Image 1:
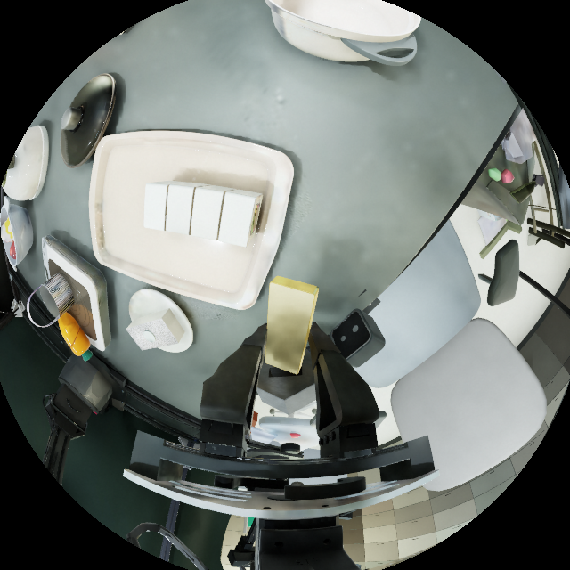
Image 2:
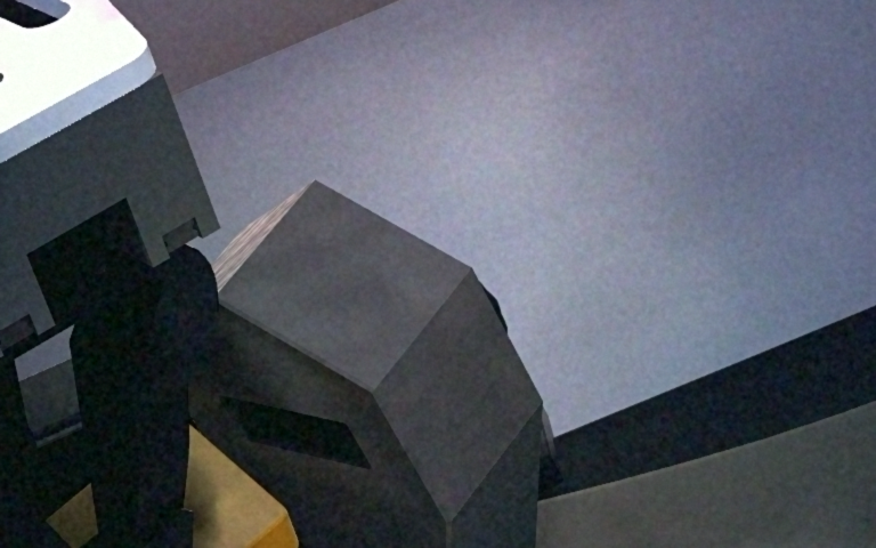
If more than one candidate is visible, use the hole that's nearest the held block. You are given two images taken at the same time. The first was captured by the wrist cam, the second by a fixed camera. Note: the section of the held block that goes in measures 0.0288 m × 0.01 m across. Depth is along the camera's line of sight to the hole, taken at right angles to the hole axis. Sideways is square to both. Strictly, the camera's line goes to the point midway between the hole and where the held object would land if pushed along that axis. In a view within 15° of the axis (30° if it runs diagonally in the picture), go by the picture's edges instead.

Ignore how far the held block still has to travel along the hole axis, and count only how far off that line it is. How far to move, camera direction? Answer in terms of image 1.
3 mm away from the camera.
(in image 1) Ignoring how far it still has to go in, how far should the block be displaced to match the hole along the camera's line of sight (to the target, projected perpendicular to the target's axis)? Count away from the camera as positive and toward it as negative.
+3 mm
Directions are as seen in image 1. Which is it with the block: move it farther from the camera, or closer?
Move it farther from the camera, 3 mm.
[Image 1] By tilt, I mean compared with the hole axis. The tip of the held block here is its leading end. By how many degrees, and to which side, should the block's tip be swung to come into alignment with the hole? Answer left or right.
14 degrees, right
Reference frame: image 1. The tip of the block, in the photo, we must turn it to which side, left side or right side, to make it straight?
right
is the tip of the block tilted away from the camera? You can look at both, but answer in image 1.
yes
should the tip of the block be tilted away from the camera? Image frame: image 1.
no
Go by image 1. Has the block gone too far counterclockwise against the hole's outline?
No
